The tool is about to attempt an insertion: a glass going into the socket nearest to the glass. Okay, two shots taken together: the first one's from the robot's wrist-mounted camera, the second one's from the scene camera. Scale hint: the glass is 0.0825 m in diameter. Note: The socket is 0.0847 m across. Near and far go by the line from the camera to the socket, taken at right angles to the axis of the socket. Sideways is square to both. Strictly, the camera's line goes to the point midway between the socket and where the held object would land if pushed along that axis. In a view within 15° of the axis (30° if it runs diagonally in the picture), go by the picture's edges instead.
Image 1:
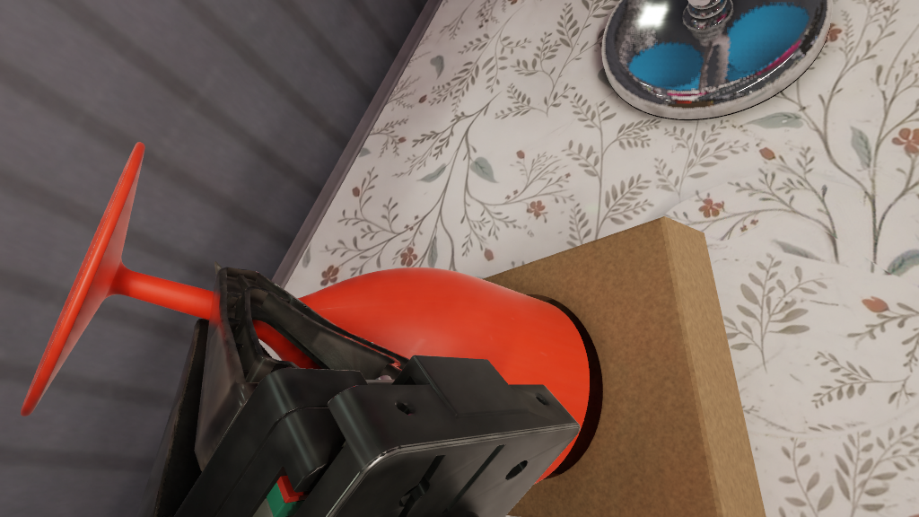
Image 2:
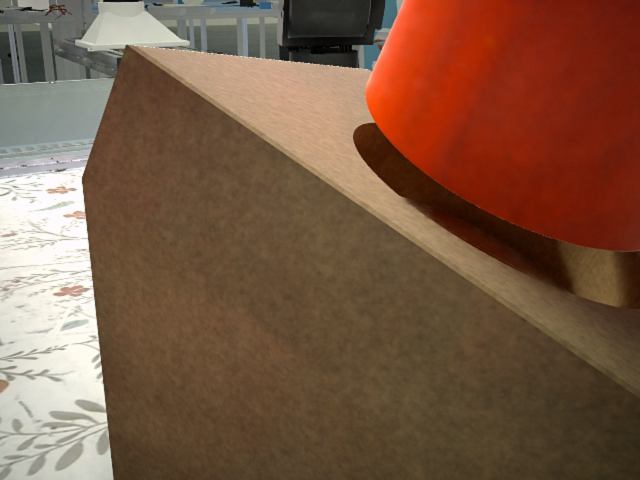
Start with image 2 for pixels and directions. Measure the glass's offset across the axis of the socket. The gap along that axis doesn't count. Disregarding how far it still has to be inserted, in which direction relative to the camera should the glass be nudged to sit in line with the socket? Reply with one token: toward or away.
toward

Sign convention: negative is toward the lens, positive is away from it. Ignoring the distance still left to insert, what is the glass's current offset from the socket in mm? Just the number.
4.0

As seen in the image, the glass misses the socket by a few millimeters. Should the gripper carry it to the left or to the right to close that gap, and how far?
To the right, 4.4 mm

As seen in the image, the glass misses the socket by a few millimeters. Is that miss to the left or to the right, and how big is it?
To the left, 4.4 mm

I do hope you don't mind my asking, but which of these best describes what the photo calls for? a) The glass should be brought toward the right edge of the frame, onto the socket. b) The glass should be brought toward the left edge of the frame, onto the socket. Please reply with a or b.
a

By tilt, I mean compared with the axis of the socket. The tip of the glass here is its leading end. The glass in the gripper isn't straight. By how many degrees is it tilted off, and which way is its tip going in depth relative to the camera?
11°, tip away from the camera

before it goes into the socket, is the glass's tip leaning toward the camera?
no
